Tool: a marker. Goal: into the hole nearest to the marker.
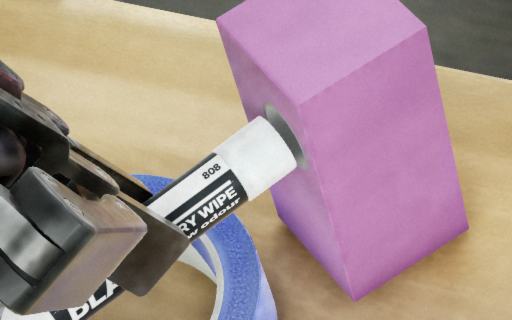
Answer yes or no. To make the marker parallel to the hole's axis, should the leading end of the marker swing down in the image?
yes
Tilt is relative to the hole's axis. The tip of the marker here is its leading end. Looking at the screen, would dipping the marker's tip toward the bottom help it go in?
Yes
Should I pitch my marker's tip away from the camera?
Yes.
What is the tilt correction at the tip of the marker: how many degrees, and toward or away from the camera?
3° away from the camera
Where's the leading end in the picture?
(277, 141)
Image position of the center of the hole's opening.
(285, 135)
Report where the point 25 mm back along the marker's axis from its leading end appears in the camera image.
(207, 193)
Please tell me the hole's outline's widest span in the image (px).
70
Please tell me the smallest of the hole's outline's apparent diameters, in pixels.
16
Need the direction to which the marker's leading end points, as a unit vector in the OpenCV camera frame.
[0.79, -0.59, 0.15]
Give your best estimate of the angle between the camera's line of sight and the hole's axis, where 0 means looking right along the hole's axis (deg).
77
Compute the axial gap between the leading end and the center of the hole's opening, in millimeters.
3
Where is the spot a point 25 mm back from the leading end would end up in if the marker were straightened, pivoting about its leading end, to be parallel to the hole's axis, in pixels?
(204, 186)
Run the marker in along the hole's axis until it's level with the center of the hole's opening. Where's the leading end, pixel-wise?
(285, 136)
